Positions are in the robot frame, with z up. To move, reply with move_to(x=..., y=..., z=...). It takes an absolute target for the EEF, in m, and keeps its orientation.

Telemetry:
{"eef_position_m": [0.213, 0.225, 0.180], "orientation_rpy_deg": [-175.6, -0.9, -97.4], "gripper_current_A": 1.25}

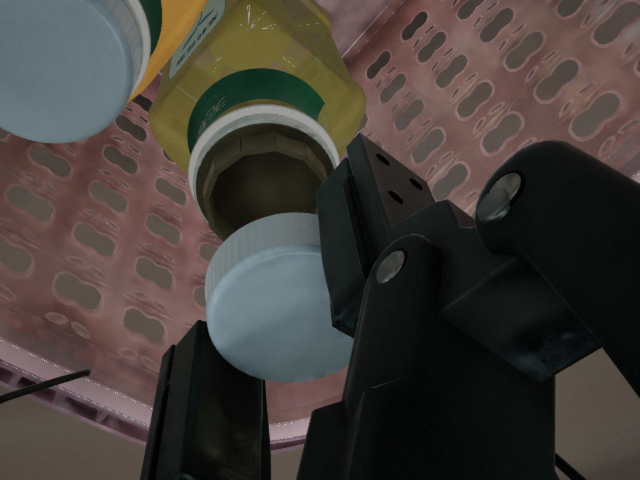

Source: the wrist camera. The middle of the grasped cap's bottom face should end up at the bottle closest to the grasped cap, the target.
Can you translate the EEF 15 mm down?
move_to(x=0.213, y=0.225, z=0.165)
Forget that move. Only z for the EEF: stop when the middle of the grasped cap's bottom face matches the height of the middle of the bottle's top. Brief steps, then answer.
Now at [0.213, 0.225, 0.180]
Move by [0.000, 0.000, -0.029]
x: 0.213 + 0.000 = 0.213
y: 0.225 + 0.000 = 0.225
z: 0.180 - 0.029 = 0.151
Answer: move_to(x=0.213, y=0.225, z=0.151)
